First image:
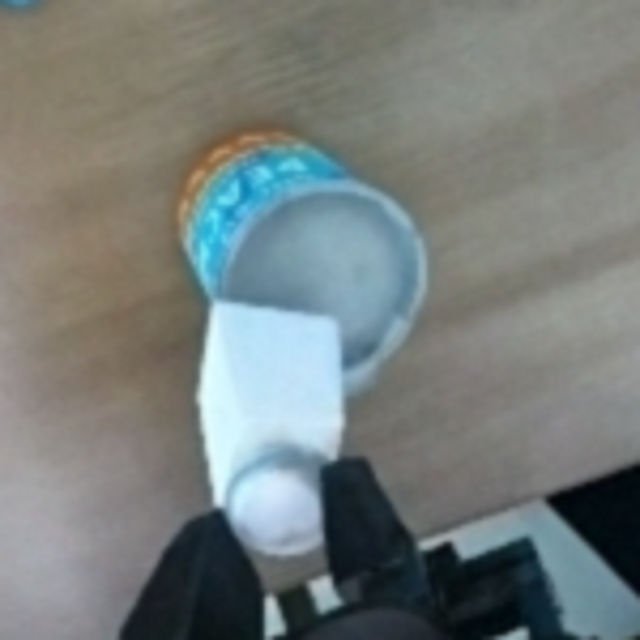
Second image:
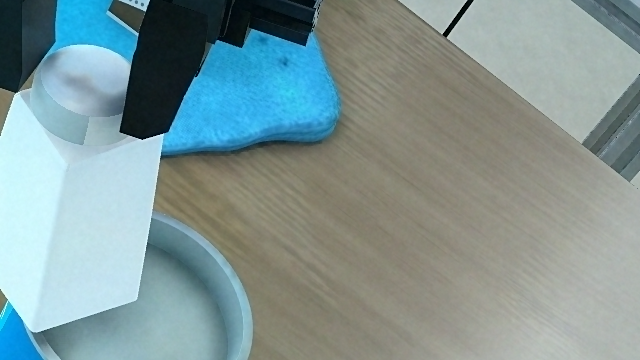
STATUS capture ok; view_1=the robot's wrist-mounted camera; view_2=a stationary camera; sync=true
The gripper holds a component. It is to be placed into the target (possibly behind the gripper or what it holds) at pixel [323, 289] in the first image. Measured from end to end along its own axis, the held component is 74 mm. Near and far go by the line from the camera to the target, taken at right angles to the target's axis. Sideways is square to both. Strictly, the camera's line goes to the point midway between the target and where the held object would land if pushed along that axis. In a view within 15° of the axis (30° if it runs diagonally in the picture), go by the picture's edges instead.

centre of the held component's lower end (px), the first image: (264, 357)
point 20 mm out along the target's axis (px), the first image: (345, 315)
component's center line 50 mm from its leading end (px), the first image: (280, 453)
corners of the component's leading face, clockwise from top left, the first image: (212, 298), (337, 317), (313, 410), (194, 395)
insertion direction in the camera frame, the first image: [-0.26, -0.39, 0.88]
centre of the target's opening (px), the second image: (138, 305)
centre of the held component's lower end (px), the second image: (50, 269)
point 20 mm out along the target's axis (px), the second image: (163, 265)
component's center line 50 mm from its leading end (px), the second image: (82, 140)
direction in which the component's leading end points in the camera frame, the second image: [-0.26, 0.67, 0.69]
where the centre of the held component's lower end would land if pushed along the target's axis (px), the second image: (44, 279)
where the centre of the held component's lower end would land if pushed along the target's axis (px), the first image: (260, 350)

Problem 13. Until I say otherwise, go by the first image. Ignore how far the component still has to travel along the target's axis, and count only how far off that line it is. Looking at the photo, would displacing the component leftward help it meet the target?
No

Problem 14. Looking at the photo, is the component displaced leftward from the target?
Yes

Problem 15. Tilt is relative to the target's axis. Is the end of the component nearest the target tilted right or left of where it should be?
right

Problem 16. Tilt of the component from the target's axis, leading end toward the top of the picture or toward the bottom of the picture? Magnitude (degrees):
up, 2 deg

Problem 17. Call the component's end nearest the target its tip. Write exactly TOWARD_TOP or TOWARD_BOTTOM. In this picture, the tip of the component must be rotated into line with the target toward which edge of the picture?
TOWARD_BOTTOM

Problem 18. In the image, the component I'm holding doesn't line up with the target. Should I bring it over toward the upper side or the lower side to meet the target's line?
upper

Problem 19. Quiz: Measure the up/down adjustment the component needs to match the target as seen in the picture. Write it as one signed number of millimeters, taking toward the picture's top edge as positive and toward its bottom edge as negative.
+17.9 mm
